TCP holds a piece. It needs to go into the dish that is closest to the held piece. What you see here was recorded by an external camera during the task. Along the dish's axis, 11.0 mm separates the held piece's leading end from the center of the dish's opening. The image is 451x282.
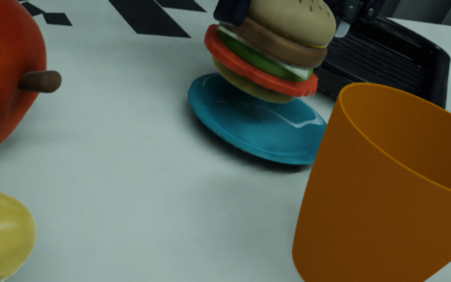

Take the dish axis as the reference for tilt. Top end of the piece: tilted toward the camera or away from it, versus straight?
Away
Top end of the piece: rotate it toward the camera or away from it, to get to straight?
Toward
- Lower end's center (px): [251, 79]
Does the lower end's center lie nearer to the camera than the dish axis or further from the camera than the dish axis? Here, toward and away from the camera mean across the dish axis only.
Further
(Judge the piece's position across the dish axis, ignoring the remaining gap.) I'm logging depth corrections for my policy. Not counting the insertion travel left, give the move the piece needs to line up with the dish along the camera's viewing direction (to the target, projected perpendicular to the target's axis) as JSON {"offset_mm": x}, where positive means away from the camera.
{"offset_mm": -17.3}
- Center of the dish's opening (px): [262, 113]
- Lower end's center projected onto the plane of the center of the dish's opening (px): [245, 93]
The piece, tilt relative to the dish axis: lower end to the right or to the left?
Left
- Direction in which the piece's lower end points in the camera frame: [-0.42, 0.79, 0.44]
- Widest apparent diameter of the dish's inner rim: 141 px
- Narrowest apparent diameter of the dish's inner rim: 64 px
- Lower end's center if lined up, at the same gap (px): [269, 98]
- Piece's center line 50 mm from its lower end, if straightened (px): [280, 7]
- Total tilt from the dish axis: 7 degrees
